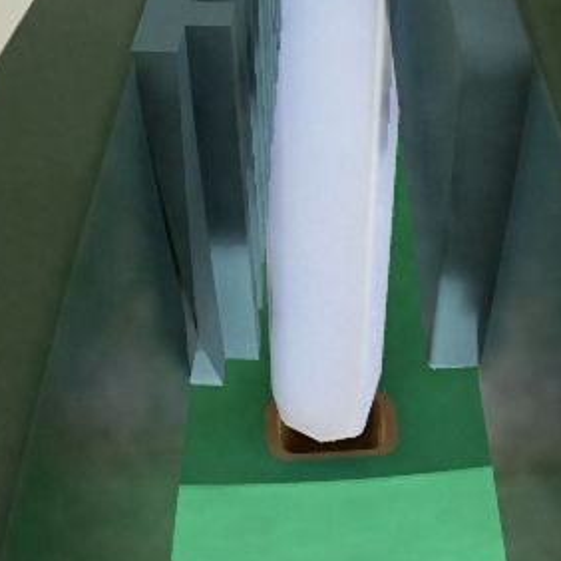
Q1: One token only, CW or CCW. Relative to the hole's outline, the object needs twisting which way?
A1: CCW
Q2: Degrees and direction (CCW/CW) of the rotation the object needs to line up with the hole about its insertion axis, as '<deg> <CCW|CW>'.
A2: 10 CCW
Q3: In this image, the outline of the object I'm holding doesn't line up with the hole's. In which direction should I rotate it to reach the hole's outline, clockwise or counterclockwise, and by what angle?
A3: Counterclockwise, 10°.
